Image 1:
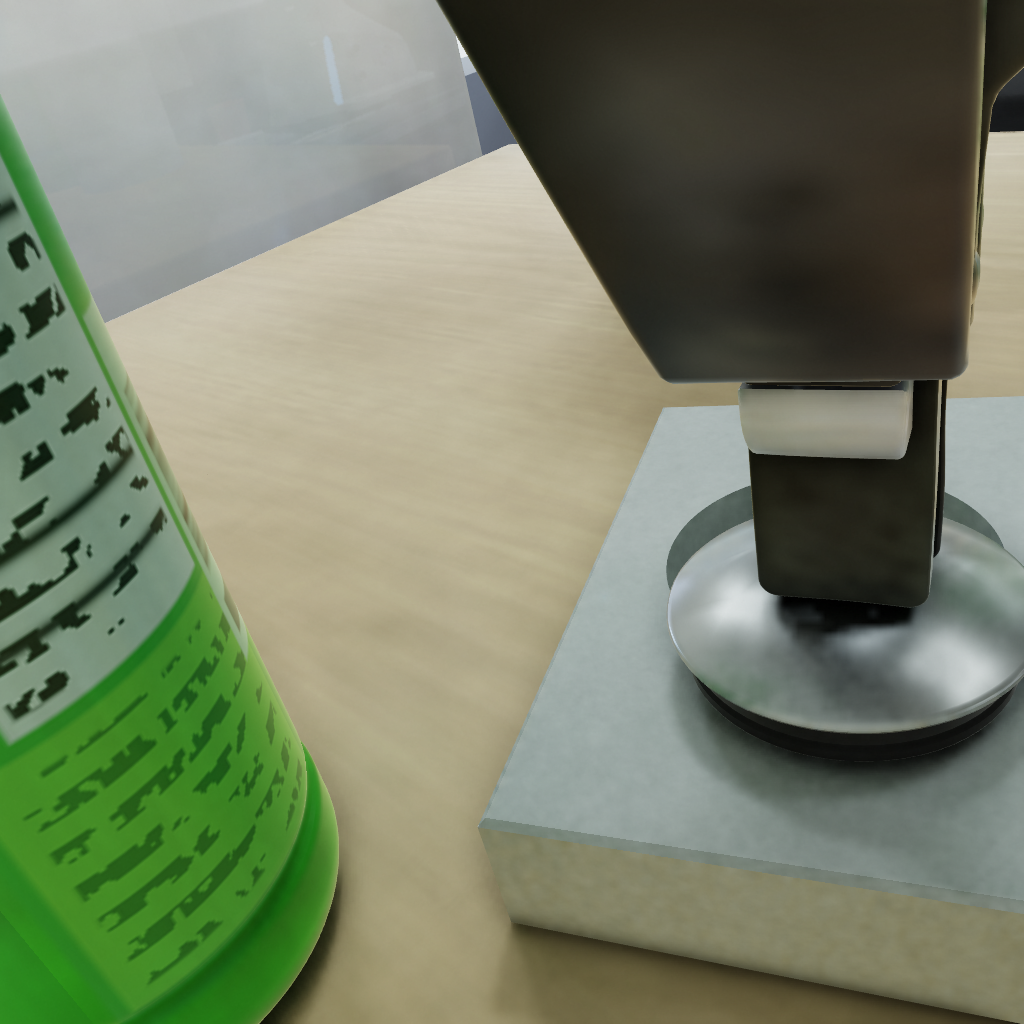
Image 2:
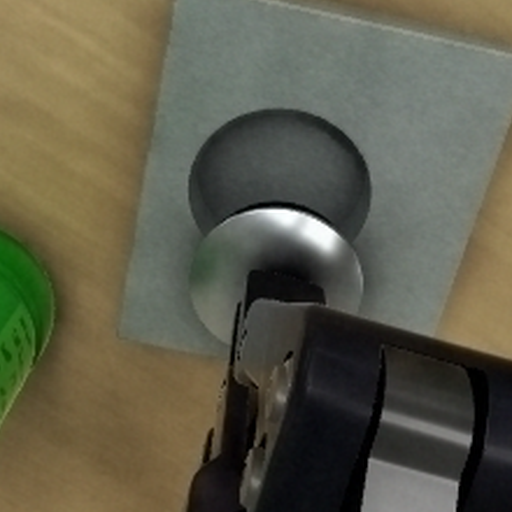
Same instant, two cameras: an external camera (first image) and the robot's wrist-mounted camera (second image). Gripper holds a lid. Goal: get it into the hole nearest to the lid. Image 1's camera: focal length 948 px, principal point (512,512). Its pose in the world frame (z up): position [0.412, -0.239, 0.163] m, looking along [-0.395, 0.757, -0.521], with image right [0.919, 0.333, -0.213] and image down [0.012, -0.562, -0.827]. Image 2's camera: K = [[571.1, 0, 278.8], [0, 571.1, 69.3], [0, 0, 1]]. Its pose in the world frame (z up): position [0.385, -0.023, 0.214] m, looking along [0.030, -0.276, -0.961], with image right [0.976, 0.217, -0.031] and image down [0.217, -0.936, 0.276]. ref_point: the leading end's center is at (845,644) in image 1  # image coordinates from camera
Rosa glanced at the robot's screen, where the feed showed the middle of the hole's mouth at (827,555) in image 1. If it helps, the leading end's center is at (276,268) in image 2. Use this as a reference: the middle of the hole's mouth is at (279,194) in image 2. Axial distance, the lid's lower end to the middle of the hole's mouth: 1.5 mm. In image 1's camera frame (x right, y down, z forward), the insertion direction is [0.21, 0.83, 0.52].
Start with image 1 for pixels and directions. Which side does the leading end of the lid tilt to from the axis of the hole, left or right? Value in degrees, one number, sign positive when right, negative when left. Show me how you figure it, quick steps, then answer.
Leading end at (845,644)
10 mm back along its center line: (844,591)
If it were straight, that would be at (843,591)
The difference has a component of 0.9 px right
At about 7.43 px/mm, that's 0.9 / 7.43 = 0.1 mm
Its rear end leans asin(0.1 / 10) = 1° that way, so its leading end points left
So: -1
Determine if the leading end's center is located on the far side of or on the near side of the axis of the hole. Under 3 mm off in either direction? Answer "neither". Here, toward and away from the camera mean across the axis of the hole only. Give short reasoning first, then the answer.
Image 1: leading end at (845,644), hole at (827,555)
Image 2: leading end at (276,268), hole at (279,194)
Let g be the gap along the axis, d the offset away from image 1's camera, and s the offset to the right in image 1
s ≈ 2.2 mm
In image 1 it looks -13.2 mm out along the axis: 0.8 g + 0.6 d = -13.2
In image 2 it looks 22.0 mm out along the axis: 0.48 g - 0.88 d + 0.06 s = 22.0
Solving: g = 1.5 mm, d = -24.0 mm
So: Near side
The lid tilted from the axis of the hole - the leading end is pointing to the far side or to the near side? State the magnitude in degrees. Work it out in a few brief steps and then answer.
If it were straight, the lid would be seen about 48° from end-on
It's seen about 49° from end-on
Its rear end leans 49 - 48 = 1° to the far side, so its leading end points to the near side
So: Near side, 1°
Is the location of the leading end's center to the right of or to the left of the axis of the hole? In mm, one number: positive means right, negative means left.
+2.2
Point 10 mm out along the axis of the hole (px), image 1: (824,506)
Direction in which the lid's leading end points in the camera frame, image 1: [0.20, 0.83, 0.52]
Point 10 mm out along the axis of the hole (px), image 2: (278,212)
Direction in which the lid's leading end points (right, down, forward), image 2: [0.02, -0.27, 0.96]
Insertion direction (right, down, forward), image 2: [0.03, -0.28, 0.96]
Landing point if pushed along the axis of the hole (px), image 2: (276,265)
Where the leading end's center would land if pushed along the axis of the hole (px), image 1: (845,652)
